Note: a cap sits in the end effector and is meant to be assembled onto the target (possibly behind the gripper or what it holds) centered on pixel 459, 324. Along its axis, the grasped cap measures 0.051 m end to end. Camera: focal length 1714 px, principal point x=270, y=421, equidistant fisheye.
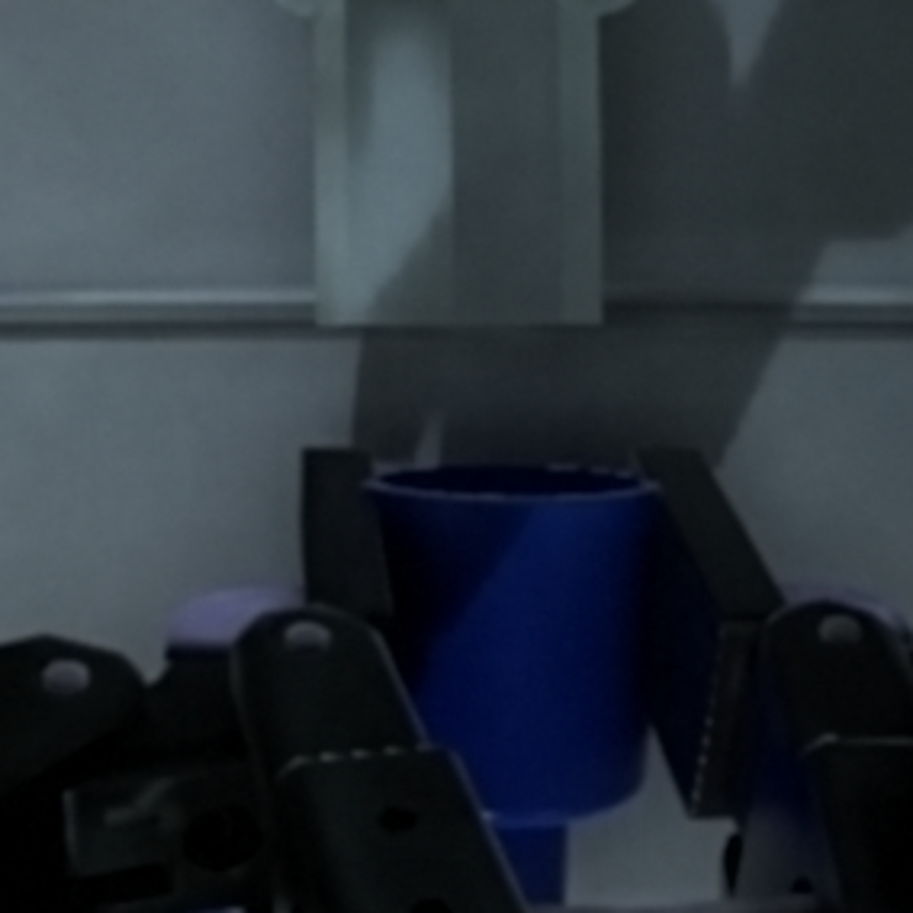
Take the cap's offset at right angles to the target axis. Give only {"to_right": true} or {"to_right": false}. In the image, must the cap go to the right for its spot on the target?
{"to_right": false}
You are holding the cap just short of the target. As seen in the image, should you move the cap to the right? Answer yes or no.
No
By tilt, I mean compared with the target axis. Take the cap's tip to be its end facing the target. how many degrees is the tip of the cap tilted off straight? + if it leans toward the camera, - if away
+2°
